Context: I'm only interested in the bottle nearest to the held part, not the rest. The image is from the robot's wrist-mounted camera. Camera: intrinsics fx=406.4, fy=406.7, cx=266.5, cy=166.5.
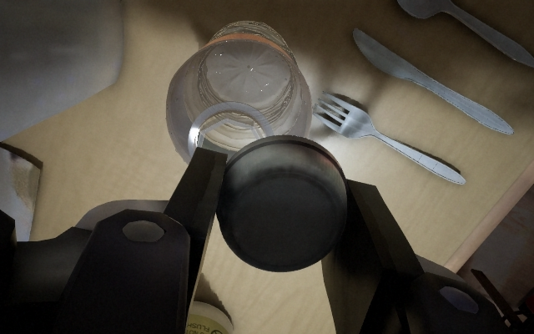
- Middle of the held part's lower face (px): x=281, y=196
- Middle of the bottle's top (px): x=230, y=153
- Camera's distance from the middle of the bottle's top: 13.8 cm
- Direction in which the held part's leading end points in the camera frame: [0.00, -0.40, 0.91]
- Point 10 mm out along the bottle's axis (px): x=228, y=164
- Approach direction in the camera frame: [-0.02, -0.38, 0.92]
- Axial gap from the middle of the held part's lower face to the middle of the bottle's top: 0.046 m
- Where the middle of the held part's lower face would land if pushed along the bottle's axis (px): x=274, y=134
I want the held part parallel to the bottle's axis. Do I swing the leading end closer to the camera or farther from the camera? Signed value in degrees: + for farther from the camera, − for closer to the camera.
1
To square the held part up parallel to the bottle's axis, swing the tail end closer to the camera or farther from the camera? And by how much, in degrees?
Closer, 1 degree
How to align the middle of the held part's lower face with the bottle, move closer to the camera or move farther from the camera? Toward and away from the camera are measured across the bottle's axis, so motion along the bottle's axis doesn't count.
Farther
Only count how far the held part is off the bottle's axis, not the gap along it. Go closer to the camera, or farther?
Farther.
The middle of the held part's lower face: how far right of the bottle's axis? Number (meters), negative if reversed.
0.014
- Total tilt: 2 degrees
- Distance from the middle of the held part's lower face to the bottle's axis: 0.016 m
